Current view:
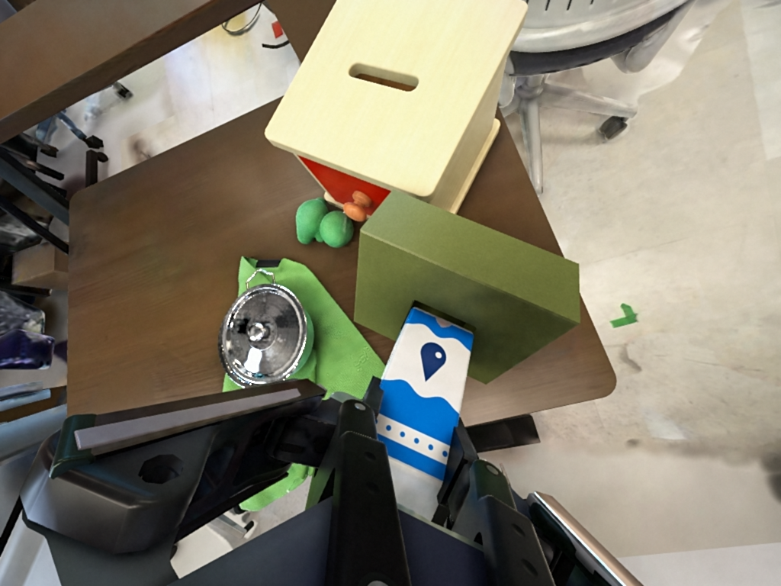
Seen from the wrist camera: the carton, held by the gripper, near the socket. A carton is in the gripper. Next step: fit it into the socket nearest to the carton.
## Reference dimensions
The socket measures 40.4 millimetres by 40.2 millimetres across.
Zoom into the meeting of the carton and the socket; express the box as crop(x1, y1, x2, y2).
crop(290, 230, 530, 470)
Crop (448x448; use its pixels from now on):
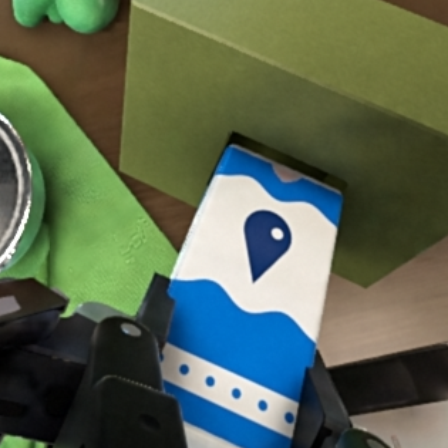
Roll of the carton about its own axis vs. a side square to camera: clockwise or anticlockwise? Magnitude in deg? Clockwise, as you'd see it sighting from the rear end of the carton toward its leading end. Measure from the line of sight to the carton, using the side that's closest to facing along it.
8.8° clockwise
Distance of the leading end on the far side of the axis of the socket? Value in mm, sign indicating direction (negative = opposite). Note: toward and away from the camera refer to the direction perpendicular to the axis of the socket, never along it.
1.8
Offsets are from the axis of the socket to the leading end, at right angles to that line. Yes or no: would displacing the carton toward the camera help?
Yes
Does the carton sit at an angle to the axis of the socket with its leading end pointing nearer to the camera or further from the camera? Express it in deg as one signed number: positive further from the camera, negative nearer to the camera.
3.7
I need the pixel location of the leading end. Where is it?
[266, 192]
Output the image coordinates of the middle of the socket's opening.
[270, 185]
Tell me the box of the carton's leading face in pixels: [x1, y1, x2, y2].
[204, 139, 342, 238]
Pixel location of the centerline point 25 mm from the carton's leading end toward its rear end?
[247, 256]
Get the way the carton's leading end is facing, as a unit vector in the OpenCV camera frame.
[0.35, -0.69, 0.64]
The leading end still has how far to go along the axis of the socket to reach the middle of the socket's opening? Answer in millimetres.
2.2 mm
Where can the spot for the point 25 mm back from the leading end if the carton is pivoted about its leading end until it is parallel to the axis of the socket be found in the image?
[242, 256]
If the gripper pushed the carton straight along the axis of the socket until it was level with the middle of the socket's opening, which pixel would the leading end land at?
[268, 187]
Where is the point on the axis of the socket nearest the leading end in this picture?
[268, 190]
